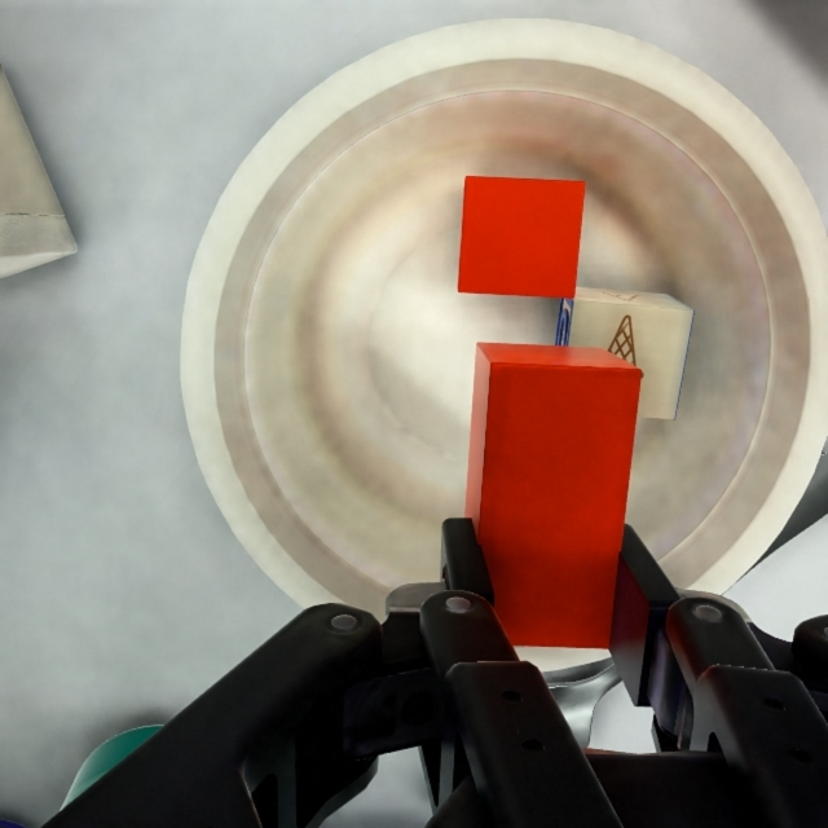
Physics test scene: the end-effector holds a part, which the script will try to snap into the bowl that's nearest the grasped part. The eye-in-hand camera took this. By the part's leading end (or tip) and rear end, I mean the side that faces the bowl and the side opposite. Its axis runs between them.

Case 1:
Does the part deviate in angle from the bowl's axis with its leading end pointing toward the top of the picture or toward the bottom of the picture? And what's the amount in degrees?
0 degrees
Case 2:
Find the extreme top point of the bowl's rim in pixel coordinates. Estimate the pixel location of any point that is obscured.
(523, 56)
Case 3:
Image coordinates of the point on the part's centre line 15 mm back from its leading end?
(540, 489)
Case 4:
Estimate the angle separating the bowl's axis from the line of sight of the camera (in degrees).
14
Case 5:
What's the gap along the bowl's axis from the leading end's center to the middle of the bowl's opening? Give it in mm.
Unclear from nearly end-on: probably 0 to 18 mm. A look from the side would settle it.
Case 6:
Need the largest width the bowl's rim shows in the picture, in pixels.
602
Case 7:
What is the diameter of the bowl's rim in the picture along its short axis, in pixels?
580
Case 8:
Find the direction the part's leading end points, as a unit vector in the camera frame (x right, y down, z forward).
[-0.02, -0.23, 0.97]
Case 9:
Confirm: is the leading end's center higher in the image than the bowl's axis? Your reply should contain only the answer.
no
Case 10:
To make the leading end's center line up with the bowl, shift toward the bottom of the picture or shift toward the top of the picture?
up
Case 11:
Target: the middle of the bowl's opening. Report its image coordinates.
(513, 379)
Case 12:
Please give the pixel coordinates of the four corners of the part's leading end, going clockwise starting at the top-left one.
(476, 341), (603, 347), (578, 586), (459, 582)
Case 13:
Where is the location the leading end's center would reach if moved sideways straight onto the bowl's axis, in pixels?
(516, 384)
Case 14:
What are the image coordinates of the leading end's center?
(529, 468)
